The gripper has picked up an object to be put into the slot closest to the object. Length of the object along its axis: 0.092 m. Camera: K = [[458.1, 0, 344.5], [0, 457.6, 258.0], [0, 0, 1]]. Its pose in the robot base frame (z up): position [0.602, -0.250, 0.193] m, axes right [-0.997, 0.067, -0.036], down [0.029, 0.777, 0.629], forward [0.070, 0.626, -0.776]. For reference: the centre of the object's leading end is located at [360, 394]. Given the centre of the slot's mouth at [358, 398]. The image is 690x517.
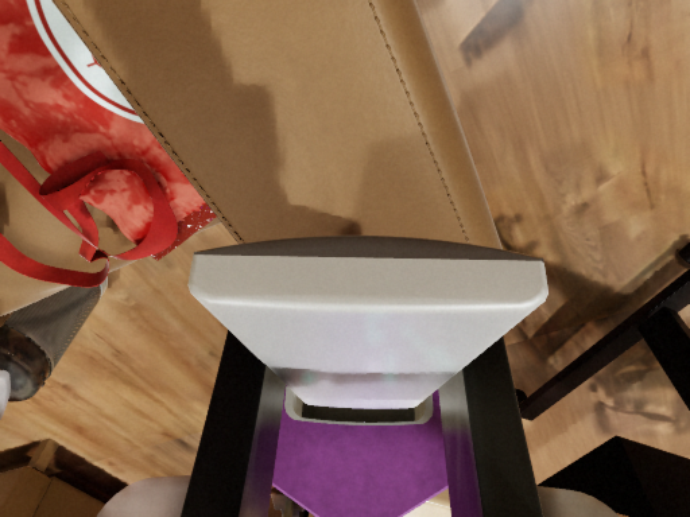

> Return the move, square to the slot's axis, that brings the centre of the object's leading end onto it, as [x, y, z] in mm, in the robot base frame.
[0.5, 0.1, 0.3]

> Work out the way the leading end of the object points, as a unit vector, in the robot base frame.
[0.05, 0.88, -0.47]

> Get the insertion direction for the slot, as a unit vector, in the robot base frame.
[0.06, 0.91, -0.42]
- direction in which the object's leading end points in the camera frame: [0.03, 0.39, 0.92]
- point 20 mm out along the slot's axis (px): [359, 385]
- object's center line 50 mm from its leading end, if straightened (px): [363, 344]

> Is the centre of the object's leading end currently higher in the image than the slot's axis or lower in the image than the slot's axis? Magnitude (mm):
higher, 0.4 mm

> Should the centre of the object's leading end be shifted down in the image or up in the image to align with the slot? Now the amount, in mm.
down, 0.4 mm
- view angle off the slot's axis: 9.0°

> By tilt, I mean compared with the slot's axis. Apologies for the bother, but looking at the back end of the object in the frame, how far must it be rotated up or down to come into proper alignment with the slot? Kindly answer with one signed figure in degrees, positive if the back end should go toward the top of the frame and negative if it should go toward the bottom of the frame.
+2.9°

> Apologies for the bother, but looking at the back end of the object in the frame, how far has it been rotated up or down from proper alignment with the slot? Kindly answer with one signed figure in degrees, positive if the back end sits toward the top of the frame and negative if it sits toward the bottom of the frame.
-2.9°

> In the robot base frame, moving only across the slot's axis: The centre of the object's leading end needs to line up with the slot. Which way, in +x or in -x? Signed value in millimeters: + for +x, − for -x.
+0.5

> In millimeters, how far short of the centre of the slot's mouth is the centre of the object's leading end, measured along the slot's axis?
Hard to tell from nearly end-on: about 0 to 14 mm. A side view would settle it.
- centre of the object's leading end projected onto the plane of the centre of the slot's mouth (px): [360, 397]
